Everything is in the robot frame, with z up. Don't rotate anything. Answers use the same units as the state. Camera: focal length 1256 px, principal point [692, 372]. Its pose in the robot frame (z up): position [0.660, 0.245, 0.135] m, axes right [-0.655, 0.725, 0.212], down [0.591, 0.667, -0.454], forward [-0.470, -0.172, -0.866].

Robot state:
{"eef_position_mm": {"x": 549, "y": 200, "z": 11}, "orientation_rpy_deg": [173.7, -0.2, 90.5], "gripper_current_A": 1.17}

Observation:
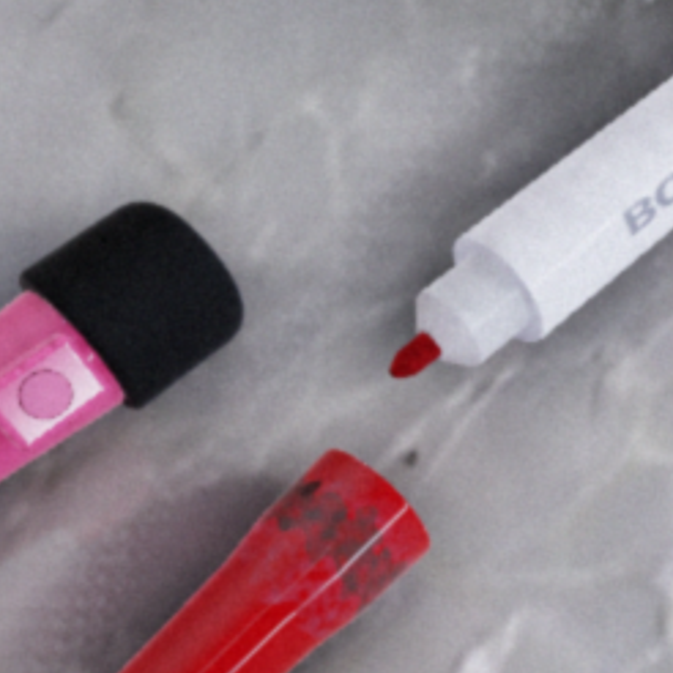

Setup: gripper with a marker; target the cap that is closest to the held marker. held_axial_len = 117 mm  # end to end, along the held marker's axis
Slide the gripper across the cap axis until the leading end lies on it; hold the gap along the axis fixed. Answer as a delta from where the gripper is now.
{"x": -1, "y": 8, "z": -2}
